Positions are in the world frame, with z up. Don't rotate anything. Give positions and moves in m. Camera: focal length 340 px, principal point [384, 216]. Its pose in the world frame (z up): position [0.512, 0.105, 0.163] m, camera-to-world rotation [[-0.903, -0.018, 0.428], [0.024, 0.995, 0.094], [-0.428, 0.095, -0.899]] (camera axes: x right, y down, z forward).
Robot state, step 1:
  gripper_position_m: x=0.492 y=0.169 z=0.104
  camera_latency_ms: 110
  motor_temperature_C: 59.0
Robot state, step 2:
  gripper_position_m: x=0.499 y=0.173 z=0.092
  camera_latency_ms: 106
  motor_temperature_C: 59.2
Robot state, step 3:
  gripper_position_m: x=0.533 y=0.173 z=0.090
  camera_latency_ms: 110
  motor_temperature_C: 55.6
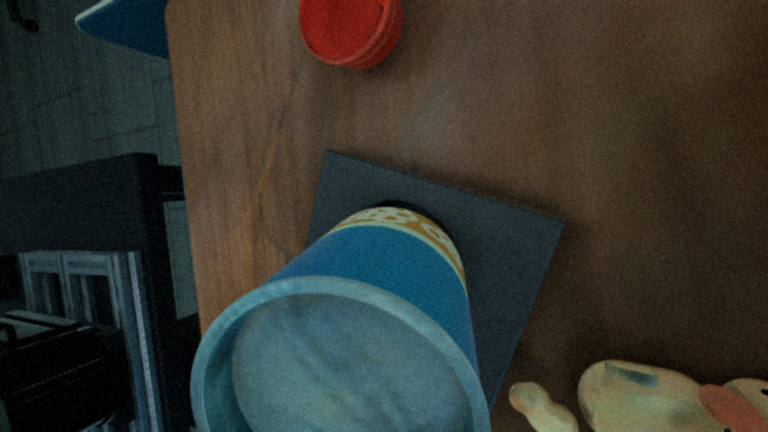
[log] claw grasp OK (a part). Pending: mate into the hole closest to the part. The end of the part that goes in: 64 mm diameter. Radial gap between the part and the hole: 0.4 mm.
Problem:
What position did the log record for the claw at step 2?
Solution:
x=0.499 y=0.173 z=0.092

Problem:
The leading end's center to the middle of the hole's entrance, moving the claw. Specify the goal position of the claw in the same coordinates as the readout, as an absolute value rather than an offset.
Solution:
x=0.535 y=0.171 z=0.080

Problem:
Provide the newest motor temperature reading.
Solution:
55.6 C
